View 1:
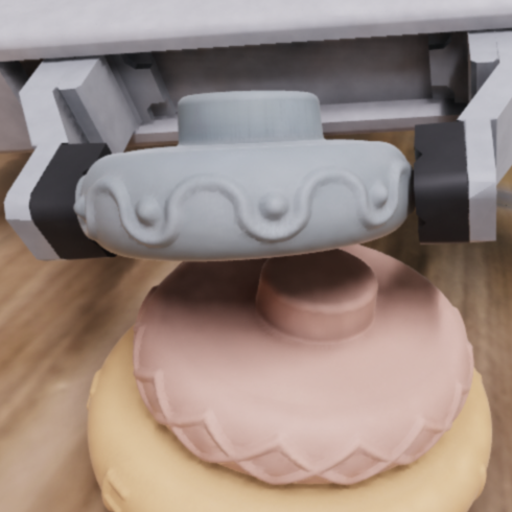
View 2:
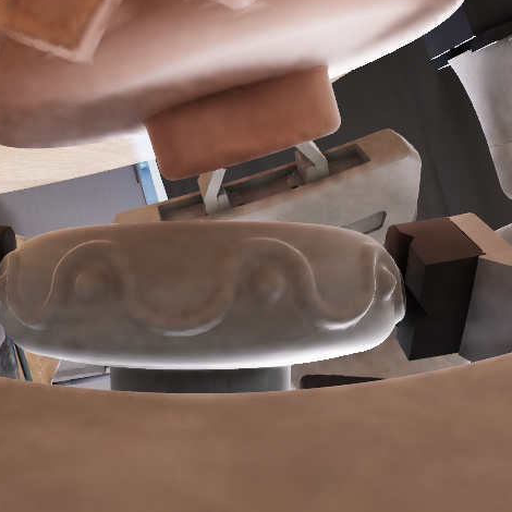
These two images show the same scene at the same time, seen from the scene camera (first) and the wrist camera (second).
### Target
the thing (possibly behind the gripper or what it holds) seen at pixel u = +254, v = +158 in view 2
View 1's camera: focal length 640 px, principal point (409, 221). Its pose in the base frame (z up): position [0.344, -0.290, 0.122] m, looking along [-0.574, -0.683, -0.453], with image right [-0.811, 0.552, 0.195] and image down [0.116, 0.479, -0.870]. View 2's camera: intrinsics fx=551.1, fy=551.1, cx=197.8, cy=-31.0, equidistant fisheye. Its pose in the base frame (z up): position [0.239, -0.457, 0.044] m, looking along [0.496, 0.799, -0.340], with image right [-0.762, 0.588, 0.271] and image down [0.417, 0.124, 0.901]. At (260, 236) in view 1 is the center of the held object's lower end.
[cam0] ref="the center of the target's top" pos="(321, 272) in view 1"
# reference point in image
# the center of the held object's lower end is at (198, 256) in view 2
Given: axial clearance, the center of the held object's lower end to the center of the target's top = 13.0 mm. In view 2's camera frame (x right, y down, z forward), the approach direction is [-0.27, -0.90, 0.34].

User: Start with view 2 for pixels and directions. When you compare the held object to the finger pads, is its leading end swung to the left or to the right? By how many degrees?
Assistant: 1° left
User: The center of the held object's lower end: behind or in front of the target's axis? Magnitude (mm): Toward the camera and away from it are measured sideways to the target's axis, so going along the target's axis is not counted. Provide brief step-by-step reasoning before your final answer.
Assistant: View 2: leading end at (198, 256), target at (254, 158)
View 1: leading end at (260, 236), target at (321, 272)
Let g be the gap along the axis, d the offset away from view 2's camera, and s the offset to the right in view 2
s ≈ -11.9 mm
In view 2 it looks 12.9 mm out along the axis: 1.0 g - 0.01 d = 12.9
In view 1 it looks 5.1 mm out along the axis: 0.84 g - 0.54 d - 0.04 s = 5.1
Solving: g = 13.0 mm, d = 11.7 mm
Answer: 11.7 mm behind
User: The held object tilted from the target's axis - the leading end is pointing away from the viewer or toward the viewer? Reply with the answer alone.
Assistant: Away
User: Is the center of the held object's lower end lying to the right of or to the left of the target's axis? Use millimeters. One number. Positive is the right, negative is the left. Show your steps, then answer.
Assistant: Leading end at (198, 256), target at (254, 158)
Gap along the axis ≈ 13.0 mm
Pushed straight on, it lands at (176, 179)
Its miss has a component of 80.4 px to the left
Scale that way ≈ 6.77 px/mm
Offset = 80.4 / 6.77 = 11.9 mm
Answer: -11.9
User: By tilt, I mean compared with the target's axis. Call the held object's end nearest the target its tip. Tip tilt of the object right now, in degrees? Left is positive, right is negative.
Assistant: -14°
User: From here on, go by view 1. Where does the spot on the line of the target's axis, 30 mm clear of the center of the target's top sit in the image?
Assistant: (341, 146)
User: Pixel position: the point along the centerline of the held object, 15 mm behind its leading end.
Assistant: (254, 159)
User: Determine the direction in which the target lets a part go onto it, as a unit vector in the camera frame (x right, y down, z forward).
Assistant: [-0.20, 0.87, 0.45]
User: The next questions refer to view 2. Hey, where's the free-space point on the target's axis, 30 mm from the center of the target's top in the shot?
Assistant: (313, 352)
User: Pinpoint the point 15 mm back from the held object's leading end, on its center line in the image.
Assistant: (200, 348)
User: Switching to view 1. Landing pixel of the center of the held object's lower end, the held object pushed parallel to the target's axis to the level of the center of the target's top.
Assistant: (254, 291)
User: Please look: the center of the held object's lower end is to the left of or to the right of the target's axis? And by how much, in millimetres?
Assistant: 13.3 mm left
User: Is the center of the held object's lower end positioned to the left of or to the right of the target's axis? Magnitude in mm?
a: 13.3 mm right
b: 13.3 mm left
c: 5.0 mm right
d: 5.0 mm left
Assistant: b
